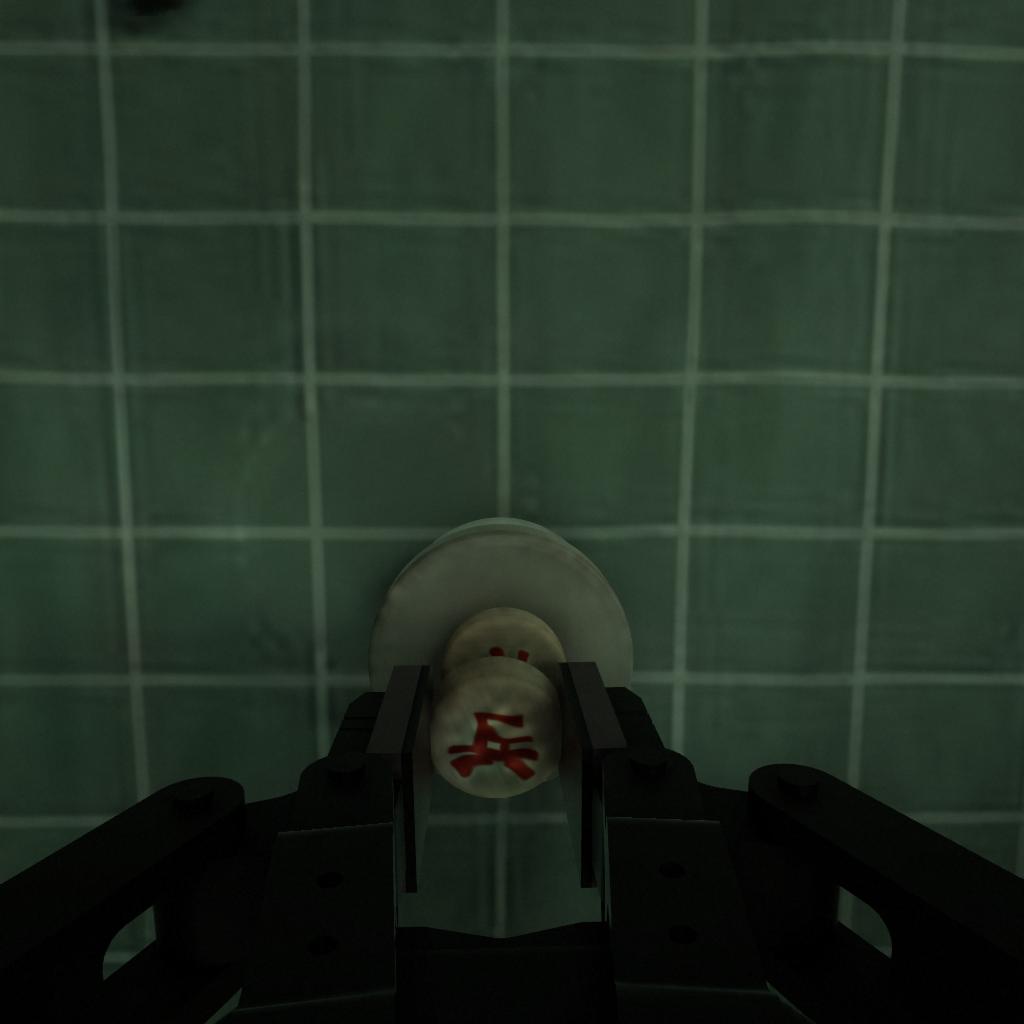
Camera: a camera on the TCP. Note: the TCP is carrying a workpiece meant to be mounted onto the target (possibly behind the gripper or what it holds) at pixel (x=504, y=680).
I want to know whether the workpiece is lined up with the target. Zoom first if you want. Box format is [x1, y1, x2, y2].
[340, 580, 620, 860]
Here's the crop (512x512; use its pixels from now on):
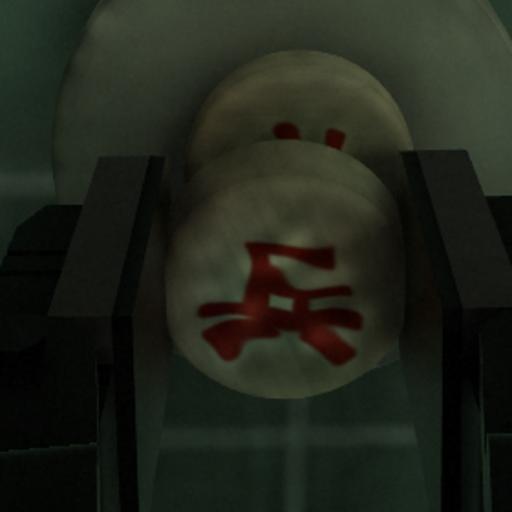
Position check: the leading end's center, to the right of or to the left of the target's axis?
left
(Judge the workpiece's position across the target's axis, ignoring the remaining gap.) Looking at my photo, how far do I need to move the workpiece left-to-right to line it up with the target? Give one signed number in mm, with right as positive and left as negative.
+2 mm
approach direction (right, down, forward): [-0.02, -0.12, 0.99]
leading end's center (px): (284, 242)
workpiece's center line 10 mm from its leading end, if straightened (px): (284, 279)
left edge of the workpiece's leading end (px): (163, 244)
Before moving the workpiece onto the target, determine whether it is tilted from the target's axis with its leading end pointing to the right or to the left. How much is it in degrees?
left, 1 degree
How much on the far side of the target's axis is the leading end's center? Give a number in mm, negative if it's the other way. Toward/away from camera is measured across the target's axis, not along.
4
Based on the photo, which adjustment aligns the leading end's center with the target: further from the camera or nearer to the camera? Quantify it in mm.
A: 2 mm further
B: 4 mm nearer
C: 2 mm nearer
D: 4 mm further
B
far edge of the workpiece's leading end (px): (284, 345)
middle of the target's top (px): (300, 183)
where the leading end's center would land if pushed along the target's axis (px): (284, 224)
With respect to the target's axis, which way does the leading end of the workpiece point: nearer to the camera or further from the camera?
nearer
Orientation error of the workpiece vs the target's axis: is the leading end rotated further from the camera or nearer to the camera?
nearer
